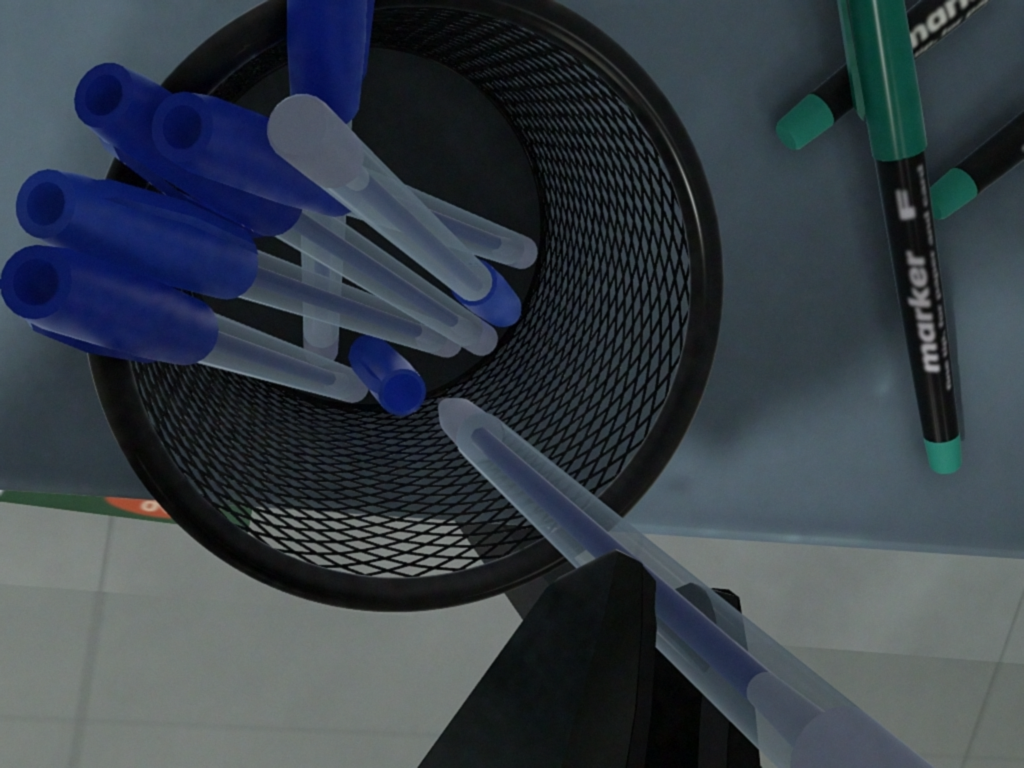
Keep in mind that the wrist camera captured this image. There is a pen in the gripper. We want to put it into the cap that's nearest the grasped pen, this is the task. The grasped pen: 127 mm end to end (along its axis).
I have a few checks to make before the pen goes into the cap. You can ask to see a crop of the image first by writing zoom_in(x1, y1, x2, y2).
zoom_in(330, 230, 530, 430)
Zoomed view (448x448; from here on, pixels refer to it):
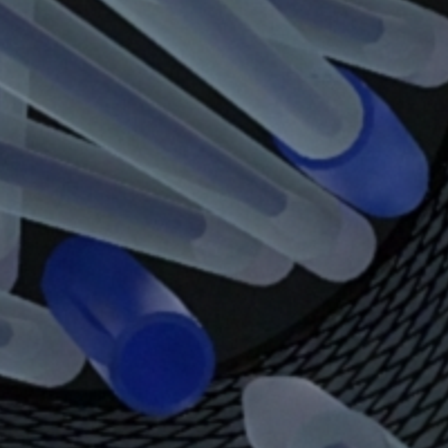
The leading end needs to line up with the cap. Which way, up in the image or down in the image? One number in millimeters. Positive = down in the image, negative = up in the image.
+5
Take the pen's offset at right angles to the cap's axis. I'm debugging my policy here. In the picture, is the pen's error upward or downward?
Upward
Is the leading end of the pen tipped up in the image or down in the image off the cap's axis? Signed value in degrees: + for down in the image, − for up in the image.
+1
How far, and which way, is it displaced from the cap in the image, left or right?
1 mm right
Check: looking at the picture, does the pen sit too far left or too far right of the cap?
Too far right
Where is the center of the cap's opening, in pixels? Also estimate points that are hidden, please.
[162, 364]
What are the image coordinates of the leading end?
[242, 379]
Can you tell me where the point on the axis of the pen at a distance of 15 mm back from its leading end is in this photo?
[296, 427]
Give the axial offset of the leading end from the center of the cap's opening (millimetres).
26 mm
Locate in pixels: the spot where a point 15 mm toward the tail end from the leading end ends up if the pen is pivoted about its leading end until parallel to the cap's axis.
[291, 432]
